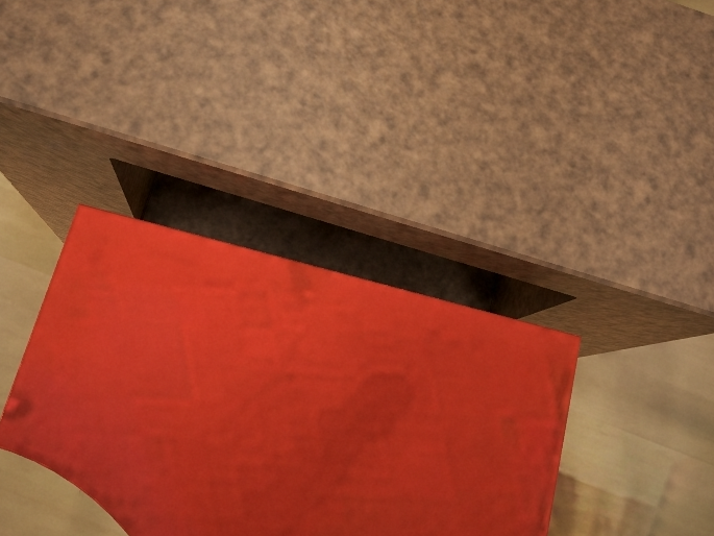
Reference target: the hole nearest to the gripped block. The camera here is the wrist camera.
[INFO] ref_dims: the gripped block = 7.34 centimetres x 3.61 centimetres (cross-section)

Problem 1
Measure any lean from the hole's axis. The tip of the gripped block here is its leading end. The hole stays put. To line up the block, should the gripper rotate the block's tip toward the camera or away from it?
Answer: Rotate the tip 2° away from the camera.
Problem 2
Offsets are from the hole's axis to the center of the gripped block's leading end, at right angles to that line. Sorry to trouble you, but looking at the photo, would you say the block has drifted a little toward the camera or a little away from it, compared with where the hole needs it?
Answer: toward
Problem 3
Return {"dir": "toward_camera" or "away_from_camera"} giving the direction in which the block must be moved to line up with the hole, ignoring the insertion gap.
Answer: {"dir": "away_from_camera"}
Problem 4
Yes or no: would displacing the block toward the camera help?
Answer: No
